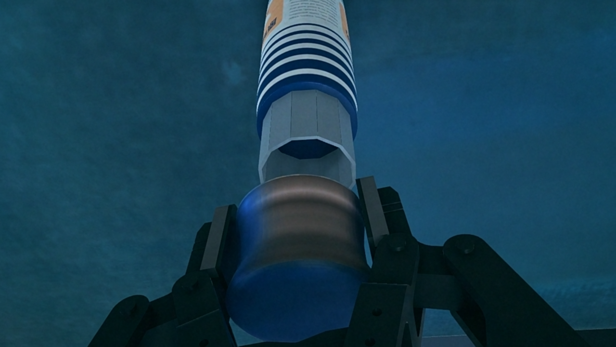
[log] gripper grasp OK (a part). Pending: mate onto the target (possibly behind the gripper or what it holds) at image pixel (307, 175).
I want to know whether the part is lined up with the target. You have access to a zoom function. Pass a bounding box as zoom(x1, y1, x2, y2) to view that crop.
zoom(120, 77, 390, 347)
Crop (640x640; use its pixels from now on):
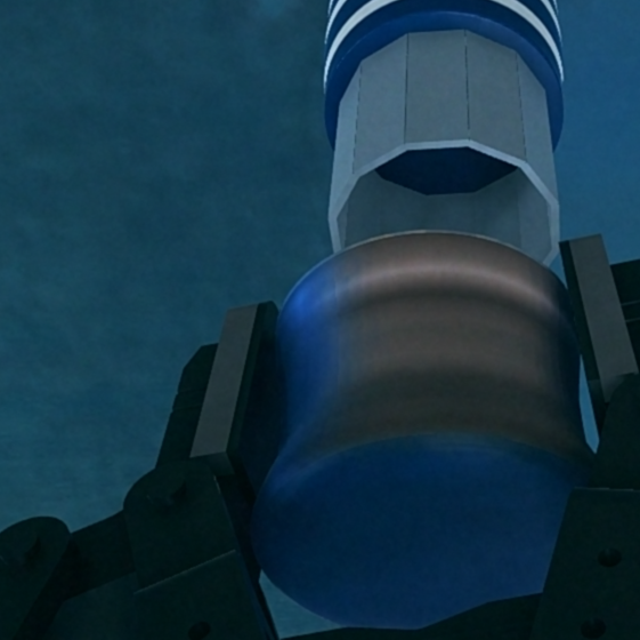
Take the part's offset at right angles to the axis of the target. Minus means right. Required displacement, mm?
-3.0 mm
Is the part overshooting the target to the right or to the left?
left
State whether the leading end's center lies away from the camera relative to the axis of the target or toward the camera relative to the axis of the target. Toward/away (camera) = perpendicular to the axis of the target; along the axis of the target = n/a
Toward
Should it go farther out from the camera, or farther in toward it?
Farther out from the camera, 1.9 mm.
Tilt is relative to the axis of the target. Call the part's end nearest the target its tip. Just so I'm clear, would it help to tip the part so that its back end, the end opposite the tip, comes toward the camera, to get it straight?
Yes
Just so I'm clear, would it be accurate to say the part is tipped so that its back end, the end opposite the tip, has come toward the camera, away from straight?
No
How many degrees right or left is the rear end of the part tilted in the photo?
2° right.
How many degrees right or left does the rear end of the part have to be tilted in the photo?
2° left.
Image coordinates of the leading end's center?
(427, 339)
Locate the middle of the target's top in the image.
(445, 233)
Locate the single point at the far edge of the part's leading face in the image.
(428, 432)
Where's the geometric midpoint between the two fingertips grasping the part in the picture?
(427, 333)
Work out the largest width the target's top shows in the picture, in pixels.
232 px
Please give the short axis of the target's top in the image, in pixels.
177 px
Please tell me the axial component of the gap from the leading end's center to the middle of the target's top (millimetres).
27.7 mm
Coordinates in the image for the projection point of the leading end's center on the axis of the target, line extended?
(446, 347)
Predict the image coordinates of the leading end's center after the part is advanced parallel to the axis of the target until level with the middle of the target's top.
(428, 225)
